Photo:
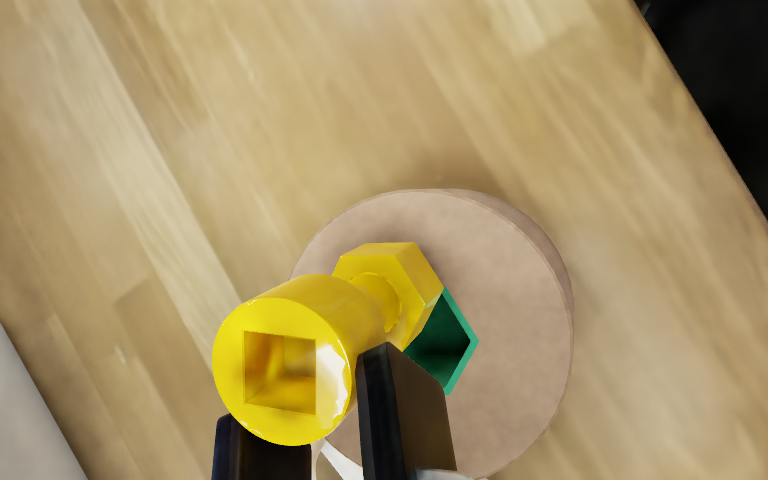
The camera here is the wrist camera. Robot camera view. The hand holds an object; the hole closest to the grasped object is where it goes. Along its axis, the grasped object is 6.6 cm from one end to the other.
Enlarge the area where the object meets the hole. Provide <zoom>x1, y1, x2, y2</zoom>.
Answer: <zoom>200, 130, 550, 480</zoom>
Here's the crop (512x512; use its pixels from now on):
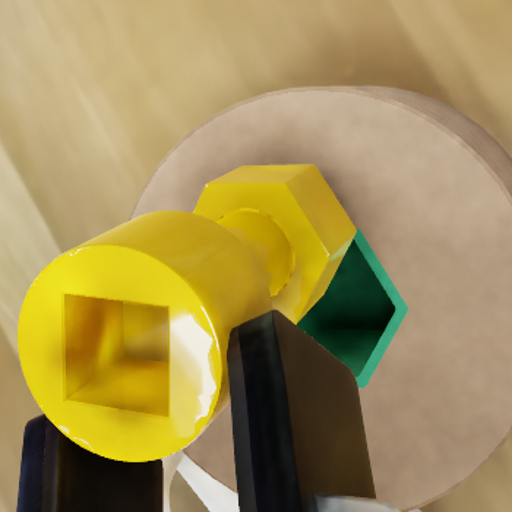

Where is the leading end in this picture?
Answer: (283, 229)

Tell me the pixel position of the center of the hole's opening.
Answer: (316, 307)

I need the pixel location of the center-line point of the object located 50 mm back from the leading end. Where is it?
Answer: (171, 315)

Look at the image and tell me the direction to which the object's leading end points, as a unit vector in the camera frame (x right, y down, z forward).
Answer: [0.33, -0.17, 0.93]

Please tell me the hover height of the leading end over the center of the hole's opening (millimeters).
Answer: 2 mm

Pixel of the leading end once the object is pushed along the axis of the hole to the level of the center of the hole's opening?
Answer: (285, 228)

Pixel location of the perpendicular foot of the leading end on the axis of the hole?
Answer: (314, 310)

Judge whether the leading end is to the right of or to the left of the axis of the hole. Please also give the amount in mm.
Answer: left, 6 mm

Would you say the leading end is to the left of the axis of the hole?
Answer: yes

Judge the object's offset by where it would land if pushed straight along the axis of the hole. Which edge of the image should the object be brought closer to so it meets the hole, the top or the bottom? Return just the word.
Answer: bottom

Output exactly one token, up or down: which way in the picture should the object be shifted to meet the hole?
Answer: down

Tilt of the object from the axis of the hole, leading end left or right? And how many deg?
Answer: right, 3°

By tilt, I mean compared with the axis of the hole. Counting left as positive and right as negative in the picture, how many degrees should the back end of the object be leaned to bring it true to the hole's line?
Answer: -3°

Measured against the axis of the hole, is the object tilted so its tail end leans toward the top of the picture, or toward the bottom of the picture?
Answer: down

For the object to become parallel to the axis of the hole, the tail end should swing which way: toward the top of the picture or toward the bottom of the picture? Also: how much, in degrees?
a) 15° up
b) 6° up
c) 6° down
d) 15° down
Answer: b
